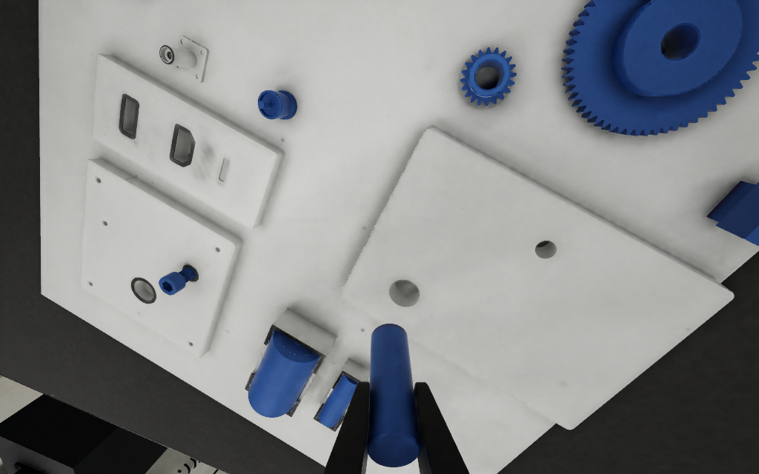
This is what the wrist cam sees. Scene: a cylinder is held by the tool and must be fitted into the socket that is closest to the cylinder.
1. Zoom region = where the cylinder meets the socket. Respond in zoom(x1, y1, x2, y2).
zoom(280, 210, 540, 470)
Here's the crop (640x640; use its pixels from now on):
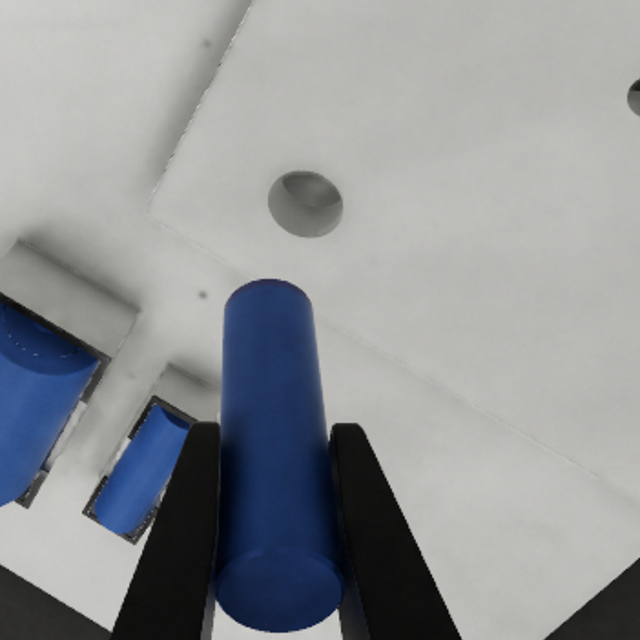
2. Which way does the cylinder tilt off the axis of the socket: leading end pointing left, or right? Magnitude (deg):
15° left
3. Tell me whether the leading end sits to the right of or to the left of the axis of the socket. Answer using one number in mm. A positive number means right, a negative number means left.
0
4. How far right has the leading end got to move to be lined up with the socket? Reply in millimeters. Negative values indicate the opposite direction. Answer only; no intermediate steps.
0
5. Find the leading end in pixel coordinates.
(268, 312)
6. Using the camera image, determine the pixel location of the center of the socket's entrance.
(305, 205)
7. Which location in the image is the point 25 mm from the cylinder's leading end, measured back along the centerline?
(273, 425)
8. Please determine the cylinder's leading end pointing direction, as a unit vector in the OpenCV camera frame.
[0.00, -0.40, 0.92]
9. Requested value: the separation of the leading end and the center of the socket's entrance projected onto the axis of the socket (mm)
38
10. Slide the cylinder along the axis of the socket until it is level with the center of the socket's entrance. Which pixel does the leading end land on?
(306, 205)
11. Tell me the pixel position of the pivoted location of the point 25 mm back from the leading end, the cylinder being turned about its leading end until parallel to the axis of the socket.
(232, 416)
